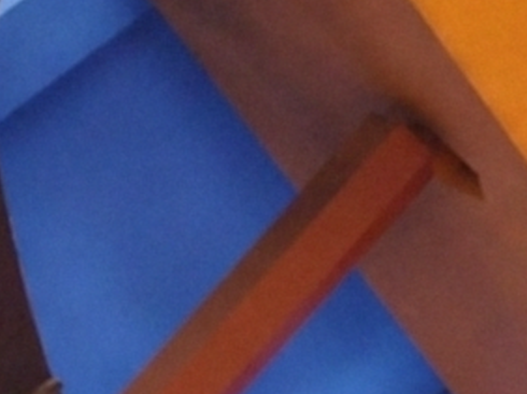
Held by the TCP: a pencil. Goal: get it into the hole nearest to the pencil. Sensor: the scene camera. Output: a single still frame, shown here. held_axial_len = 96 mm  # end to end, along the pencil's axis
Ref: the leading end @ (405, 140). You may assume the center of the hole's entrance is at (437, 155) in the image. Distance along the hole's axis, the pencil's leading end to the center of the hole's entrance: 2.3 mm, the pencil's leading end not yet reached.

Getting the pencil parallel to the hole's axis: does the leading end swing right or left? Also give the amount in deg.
0°
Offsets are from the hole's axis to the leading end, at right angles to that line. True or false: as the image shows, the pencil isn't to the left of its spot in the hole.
False
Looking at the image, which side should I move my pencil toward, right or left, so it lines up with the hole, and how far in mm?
Right, 3 mm
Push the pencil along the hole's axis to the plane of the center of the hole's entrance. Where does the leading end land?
(424, 119)
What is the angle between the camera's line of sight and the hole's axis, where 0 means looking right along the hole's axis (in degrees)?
75°
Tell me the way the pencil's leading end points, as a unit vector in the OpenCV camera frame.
[0.62, -0.72, 0.31]
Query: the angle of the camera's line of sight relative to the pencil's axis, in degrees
74°
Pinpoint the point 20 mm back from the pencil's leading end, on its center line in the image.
(237, 328)
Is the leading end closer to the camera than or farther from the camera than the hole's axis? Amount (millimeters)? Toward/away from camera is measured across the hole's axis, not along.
Closer, 6 mm
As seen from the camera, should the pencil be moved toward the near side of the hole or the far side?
far
